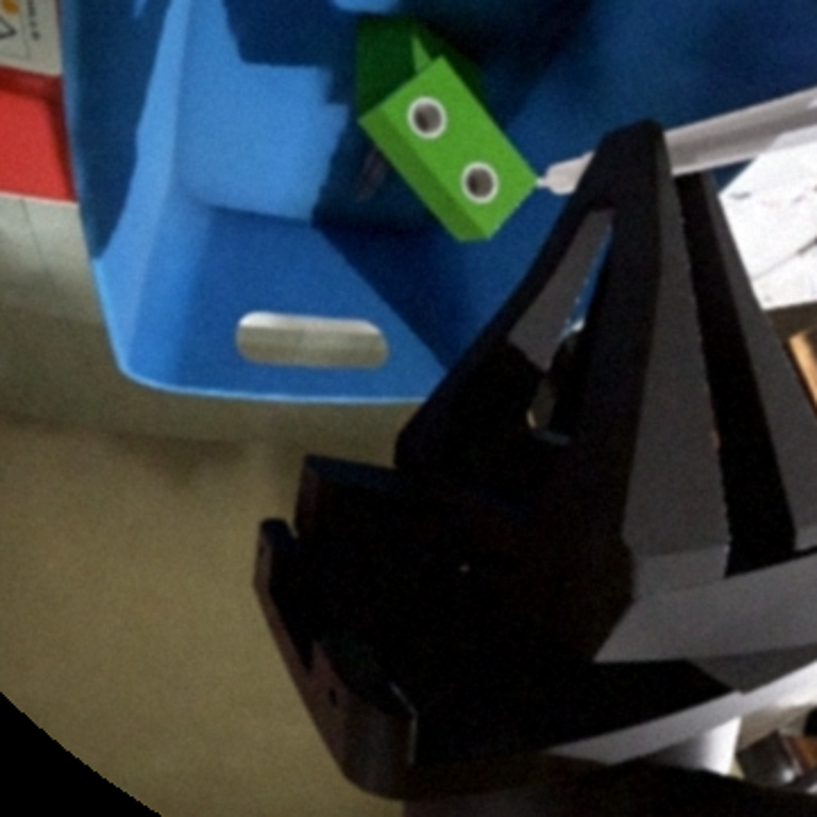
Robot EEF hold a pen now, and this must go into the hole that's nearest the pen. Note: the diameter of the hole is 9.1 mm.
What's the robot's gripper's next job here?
Move the pen 3.9 mm up in the image and 1.0 mm toward the camera. Then guide it straight in.
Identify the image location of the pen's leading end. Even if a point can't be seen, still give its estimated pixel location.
(538, 183)
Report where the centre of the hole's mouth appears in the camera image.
(479, 182)
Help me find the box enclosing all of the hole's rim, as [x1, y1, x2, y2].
[465, 166, 493, 198]
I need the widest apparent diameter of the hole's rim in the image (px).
32 px
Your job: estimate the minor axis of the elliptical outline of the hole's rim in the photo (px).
28 px
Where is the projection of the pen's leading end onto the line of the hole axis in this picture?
(531, 168)
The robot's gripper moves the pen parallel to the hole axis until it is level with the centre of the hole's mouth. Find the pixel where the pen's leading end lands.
(486, 195)
